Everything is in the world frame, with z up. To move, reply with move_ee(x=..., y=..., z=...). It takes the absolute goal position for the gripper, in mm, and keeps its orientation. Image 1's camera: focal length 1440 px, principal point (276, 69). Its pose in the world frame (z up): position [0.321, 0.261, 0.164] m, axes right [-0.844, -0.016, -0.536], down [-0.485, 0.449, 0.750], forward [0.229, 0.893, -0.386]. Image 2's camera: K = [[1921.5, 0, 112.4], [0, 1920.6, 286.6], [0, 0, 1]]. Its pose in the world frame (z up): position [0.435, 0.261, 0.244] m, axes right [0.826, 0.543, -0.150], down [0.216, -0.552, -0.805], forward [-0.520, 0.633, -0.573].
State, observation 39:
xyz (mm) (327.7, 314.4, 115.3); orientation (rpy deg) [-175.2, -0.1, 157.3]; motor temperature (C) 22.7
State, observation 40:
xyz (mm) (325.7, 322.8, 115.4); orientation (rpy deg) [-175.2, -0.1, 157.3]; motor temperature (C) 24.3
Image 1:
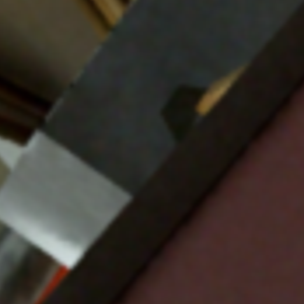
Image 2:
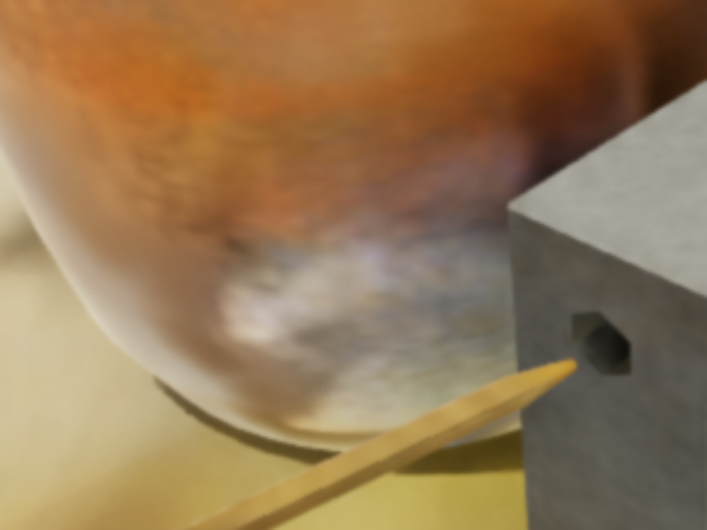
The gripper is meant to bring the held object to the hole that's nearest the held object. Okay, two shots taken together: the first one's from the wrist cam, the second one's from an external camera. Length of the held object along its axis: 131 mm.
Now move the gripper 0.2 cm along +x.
move_ee(x=327.7, y=322.8, z=115.4)
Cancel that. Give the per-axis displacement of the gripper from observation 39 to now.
(-2.0, 8.4, 0.1)
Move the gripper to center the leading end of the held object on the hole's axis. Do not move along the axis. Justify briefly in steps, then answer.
Now at (325.7, 322.8, 115.4)
Move by (-0.5, 0.2, -0.5)
x: 325.7 - 0.5 = 325.2
y: 322.8 + 0.2 = 323.0
z: 115.4 - 0.5 = 114.9
=> move_ee(x=325.2, y=323.0, z=114.9)
